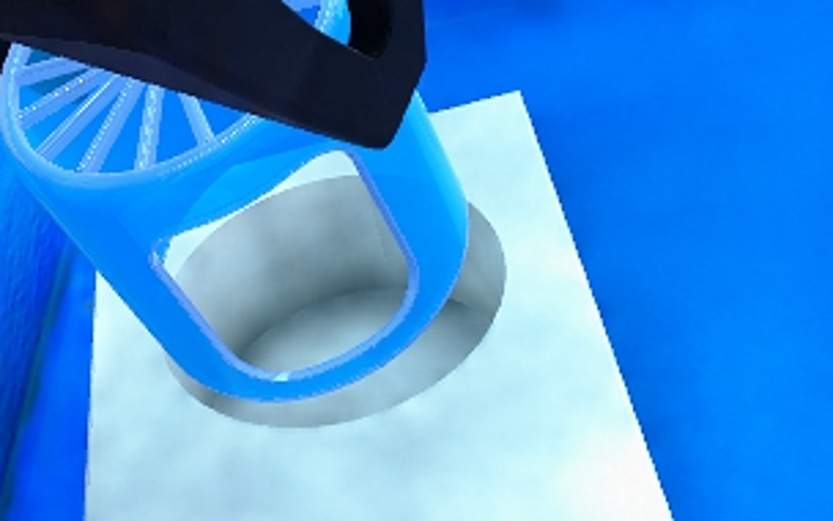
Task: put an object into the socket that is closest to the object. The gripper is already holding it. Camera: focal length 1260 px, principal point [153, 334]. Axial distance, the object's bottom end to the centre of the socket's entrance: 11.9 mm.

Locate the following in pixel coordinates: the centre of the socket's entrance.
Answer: [325, 290]

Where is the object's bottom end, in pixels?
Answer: [302, 253]

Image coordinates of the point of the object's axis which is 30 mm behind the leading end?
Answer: [231, 143]

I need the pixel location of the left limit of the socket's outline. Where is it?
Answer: [160, 344]

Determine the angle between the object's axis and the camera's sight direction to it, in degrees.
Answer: 41°

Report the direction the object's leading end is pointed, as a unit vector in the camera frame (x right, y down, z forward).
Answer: [0.44, 0.50, 0.74]

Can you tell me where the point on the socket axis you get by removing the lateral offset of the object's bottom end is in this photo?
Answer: [309, 241]

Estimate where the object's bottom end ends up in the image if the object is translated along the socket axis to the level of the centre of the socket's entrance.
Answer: [318, 302]

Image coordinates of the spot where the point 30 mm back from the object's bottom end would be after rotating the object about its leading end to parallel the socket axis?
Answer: [255, 111]

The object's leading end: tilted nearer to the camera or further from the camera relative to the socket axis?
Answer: further

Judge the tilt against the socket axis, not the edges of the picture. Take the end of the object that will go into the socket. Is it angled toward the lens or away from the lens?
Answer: Away from the lens

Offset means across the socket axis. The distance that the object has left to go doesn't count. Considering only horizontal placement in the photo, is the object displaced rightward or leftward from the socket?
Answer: It's displaced leftward.

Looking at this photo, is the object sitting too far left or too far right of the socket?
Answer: It's sitting too far left.

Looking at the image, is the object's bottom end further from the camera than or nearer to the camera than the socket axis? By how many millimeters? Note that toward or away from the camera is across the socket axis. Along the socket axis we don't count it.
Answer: nearer, 2.4 mm

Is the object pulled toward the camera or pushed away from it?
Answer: pulled

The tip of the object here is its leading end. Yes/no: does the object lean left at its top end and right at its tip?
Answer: yes

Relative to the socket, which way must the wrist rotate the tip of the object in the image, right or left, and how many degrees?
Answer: Left, 9 degrees
